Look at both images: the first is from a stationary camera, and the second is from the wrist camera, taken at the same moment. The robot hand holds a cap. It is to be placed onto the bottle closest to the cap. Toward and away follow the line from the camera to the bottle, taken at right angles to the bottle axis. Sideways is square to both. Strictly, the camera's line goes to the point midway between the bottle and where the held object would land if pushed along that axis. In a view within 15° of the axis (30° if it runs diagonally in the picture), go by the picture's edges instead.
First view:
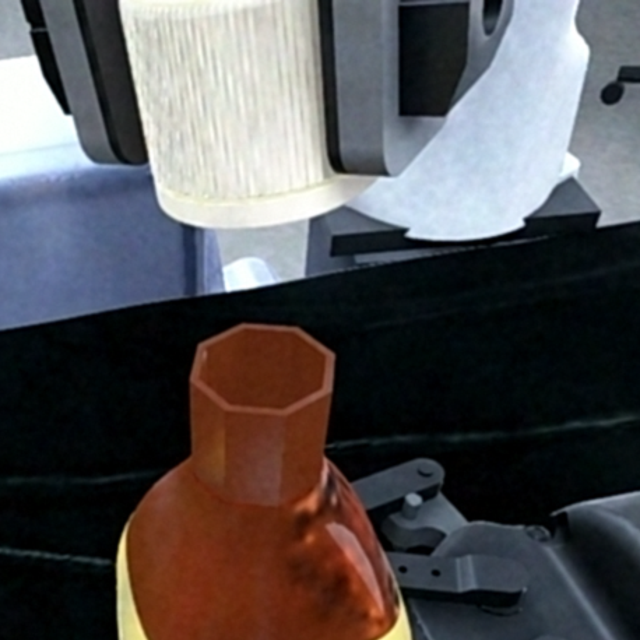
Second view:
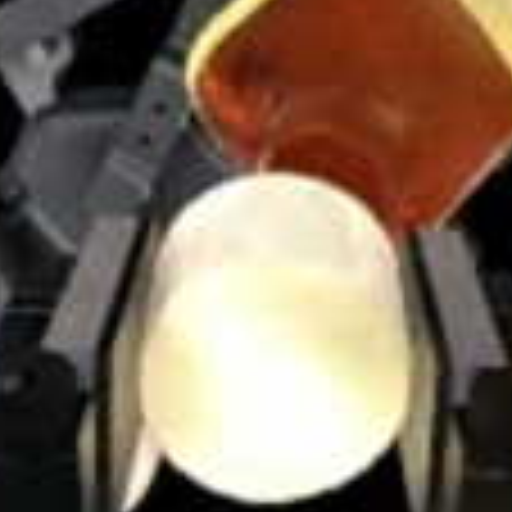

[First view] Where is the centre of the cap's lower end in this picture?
[269, 181]
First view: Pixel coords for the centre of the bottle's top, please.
[262, 366]
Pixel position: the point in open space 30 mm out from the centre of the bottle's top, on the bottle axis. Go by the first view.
[270, 189]
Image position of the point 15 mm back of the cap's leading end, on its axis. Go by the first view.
[256, 59]
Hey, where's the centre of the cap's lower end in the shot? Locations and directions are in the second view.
[279, 286]
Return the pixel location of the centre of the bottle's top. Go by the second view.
[318, 201]
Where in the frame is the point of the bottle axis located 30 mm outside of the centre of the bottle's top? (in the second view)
[280, 285]
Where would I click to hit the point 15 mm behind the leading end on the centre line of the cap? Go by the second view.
[277, 342]
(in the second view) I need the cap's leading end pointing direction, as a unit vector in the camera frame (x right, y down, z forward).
[0.00, -0.28, 0.96]
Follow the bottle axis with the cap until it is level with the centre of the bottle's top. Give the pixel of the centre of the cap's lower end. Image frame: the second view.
[319, 199]
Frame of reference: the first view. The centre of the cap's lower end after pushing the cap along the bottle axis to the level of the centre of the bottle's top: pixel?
[261, 367]
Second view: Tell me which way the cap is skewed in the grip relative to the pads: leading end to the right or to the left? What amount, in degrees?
0°
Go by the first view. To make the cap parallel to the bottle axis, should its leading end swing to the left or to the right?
Left
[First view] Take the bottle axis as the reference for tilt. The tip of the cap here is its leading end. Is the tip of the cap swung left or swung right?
It's swung right.
